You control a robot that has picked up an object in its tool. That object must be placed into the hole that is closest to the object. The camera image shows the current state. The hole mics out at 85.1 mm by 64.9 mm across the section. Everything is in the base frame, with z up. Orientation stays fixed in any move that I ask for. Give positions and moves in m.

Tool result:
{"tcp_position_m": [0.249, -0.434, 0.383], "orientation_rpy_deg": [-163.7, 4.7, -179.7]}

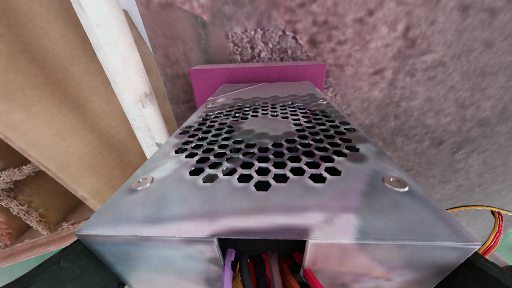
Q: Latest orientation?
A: [-163.7, 4.7, -179.7]
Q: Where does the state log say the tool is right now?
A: [0.249, -0.434, 0.383]
